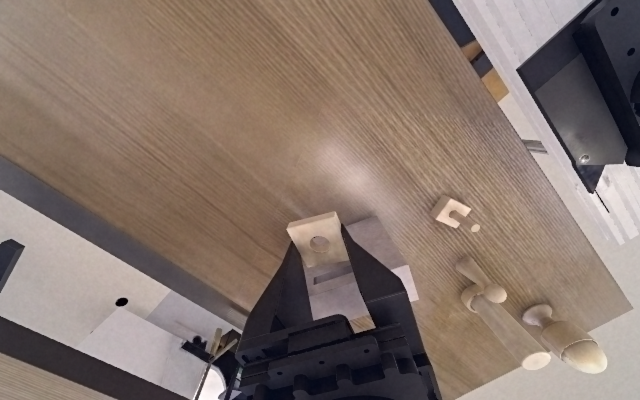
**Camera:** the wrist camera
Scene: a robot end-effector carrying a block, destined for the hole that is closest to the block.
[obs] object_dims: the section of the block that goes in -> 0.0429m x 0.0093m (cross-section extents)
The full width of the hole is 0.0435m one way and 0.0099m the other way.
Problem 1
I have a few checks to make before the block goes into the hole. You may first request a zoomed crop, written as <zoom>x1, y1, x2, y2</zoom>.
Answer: <zoom>270, 190, 390, 310</zoom>
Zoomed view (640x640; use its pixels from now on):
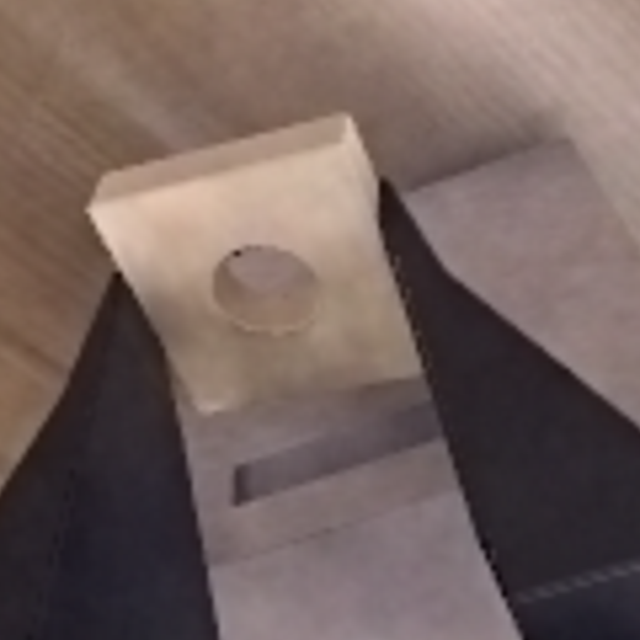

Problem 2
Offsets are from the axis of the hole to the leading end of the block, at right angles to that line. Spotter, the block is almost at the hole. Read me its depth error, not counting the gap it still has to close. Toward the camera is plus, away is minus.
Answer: -2 mm

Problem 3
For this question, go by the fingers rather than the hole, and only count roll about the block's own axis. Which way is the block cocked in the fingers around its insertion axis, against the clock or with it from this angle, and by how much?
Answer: With the clock, 10.5°

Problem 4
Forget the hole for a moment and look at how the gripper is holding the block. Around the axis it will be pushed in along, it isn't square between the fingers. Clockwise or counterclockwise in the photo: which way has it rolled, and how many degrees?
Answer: clockwise, 10.5 degrees

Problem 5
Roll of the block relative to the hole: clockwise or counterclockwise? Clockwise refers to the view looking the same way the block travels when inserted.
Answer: Clockwise

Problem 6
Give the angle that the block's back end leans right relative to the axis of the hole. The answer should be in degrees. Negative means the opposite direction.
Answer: 0.0

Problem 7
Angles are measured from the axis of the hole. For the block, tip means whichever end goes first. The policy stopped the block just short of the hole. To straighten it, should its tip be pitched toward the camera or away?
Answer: Its tip should be pitched toward the camera.

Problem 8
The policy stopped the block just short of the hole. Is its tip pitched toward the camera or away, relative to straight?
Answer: Its tip is pitched away from the camera.
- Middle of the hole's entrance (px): (349, 448)
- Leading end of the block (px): (318, 376)
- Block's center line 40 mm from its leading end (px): (229, 187)
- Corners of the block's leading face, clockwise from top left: (209, 377), (441, 334), (441, 374), (199, 416)
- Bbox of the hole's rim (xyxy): [231, 389, 475, 508]
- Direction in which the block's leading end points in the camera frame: [0.36, 0.84, 0.40]
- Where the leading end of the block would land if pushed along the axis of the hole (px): (348, 439)
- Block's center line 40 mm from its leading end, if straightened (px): (226, 180)
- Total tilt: 4.2°
